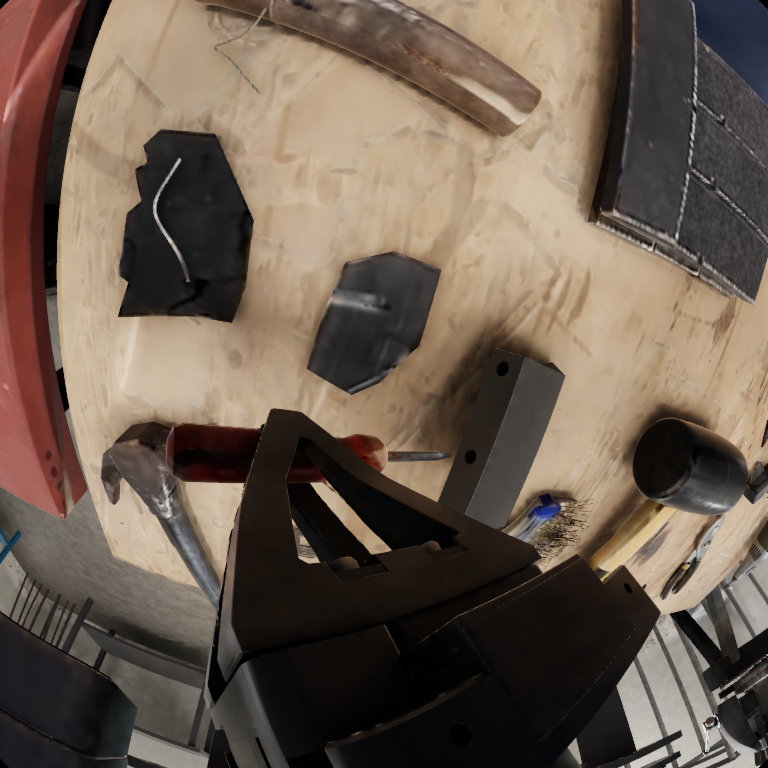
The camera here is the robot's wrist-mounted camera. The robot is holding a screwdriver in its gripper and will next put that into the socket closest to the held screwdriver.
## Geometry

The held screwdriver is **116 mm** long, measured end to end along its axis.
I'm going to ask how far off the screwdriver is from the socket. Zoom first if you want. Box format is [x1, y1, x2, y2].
[360, 380, 480, 500]
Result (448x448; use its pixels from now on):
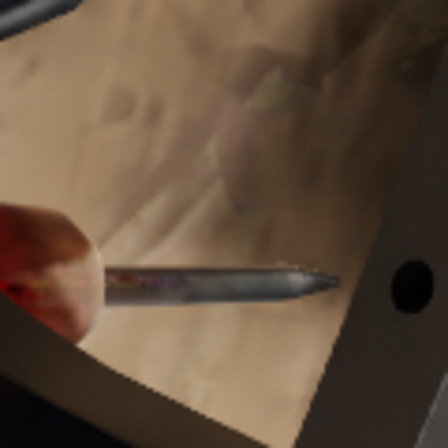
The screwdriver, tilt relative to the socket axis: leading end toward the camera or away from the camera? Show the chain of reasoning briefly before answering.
Leading end at [336, 281]
30 mm back along its center line: [146, 285]
If it were straight, that would be at [141, 262]
The difference has a component of 6.7 px toward the camera
At about 5.81 px/mm, that's 6.7 / 5.81 = 1.2 mm
Its tail end leans asin(1.2 / 30) = 2° that way, so its leading end points away from the camera
Answer: away
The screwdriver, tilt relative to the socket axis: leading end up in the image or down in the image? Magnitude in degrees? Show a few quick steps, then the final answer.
Leading end at [336, 281]
30 mm back along its center line: [146, 285]
If it were straight, that would be at [141, 262]
The difference has a component of 23.1 px down in the image
At about 9.35 px/mm, that's 23.1 / 9.35 = 2.5 mm
Its tail end leans asin(2.5 / 30) = 5° that way, so its leading end points up in the image
Answer: up, 5 deg
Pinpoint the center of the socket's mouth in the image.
[412, 286]
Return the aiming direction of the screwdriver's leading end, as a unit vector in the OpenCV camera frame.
[0.79, 0.11, 0.60]
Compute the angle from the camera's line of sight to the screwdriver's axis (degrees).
42 deg
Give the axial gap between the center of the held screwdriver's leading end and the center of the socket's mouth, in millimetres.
13.8 mm
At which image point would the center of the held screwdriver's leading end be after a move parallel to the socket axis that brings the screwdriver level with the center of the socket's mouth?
[410, 288]
